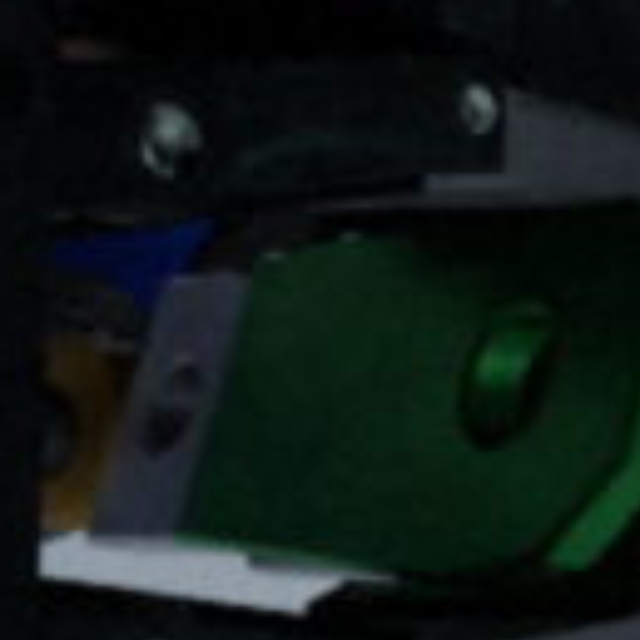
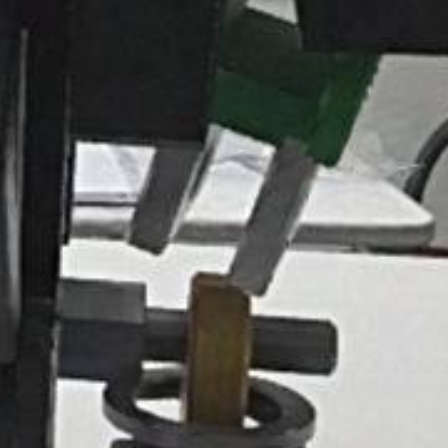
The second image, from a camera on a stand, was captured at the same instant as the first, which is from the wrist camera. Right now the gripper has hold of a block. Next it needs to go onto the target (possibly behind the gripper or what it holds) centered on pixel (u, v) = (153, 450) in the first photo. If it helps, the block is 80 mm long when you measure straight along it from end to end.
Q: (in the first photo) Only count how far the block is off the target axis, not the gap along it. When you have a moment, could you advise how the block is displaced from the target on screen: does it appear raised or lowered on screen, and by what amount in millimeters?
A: Raised, 3.8 mm
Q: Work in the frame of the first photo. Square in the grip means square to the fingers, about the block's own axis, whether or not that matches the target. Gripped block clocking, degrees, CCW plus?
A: -14°
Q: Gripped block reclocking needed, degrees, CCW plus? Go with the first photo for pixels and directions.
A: +14°
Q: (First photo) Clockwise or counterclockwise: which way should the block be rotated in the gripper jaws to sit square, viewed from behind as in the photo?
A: Counterclockwise
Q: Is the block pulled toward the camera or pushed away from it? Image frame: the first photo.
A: pushed
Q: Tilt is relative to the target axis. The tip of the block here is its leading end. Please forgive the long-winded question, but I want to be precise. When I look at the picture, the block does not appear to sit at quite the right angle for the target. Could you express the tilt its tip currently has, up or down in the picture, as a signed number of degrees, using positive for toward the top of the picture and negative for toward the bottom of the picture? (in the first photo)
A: -9°
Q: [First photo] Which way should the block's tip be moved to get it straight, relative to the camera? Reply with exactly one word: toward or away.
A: toward
